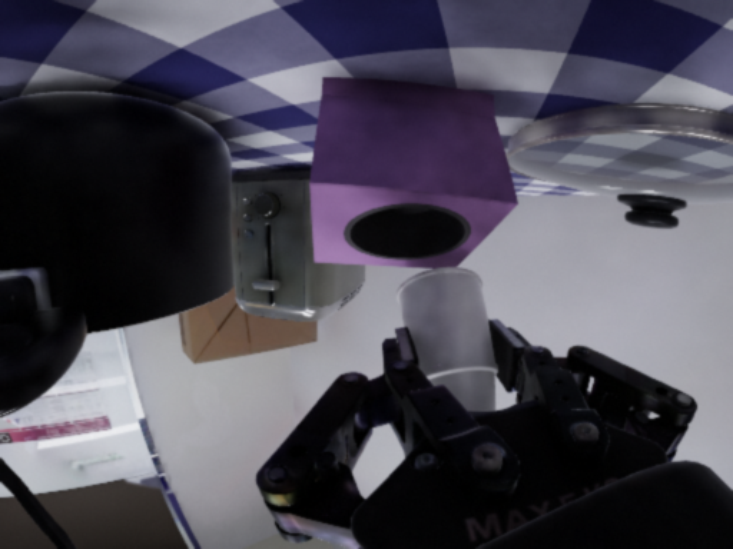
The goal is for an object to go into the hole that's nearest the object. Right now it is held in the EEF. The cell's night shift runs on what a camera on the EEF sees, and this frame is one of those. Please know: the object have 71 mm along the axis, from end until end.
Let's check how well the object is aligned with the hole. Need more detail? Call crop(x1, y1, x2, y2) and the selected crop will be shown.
crop(330, 80, 640, 390)
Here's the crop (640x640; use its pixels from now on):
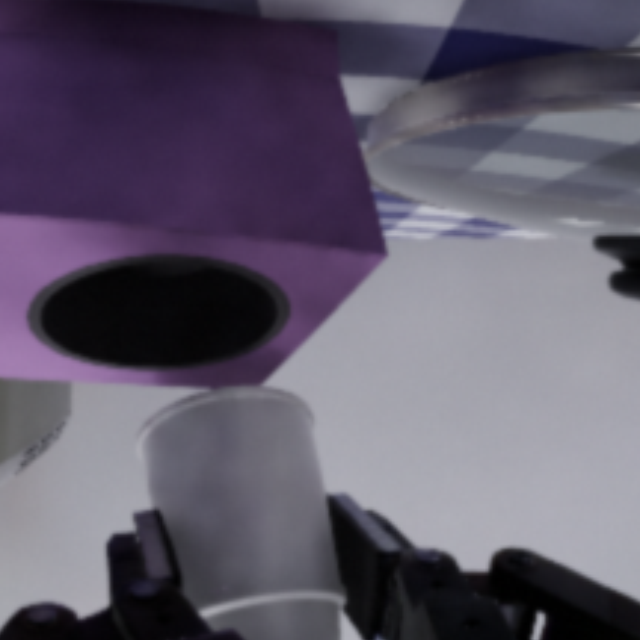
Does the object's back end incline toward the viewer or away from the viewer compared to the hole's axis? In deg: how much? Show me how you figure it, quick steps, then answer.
If it were straight, the object would be seen about 73° from end-on
It's seen about 61° from end-on
Its back end leans 73 - 61 = 12° toward the viewer, so its leading end points away from the viewer
Answer: toward, 12 deg
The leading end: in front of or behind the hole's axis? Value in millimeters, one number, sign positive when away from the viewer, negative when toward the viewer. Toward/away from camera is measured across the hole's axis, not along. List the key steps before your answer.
Leading end at (225, 433), hole at (159, 321)
Gap along the axis ≈ 16.2 mm
Pushed straight in, it lands at (221, 375)
Its miss has a component of 56.4 px away from the viewer
Scale that way ≈ 1.68 px/mm
Offset = 56.4 / 1.68 = 33.6 mm
Answer: 33.6
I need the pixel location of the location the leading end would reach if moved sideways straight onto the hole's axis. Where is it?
(162, 390)
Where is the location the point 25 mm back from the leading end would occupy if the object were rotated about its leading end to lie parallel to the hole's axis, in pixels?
(230, 530)
